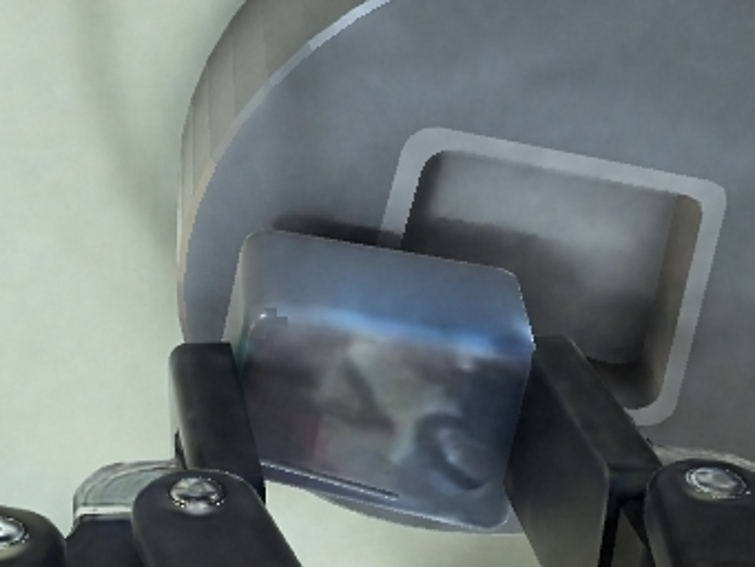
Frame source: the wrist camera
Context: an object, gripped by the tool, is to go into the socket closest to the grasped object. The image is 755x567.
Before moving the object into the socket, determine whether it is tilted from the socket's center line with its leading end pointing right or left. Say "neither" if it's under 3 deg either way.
neither
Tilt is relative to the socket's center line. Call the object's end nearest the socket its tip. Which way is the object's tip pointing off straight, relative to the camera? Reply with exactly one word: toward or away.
toward
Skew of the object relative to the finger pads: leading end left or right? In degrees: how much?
2 deg right
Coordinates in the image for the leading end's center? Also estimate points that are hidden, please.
(375, 344)
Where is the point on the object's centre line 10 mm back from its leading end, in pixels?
(383, 400)
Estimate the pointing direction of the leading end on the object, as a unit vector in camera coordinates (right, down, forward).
[0.01, -0.72, 0.69]
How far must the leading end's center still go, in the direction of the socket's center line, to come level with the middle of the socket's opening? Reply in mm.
4.9 mm
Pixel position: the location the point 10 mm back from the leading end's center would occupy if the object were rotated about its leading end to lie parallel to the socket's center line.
(383, 396)
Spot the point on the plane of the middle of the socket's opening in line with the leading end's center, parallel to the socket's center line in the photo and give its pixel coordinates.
(371, 321)
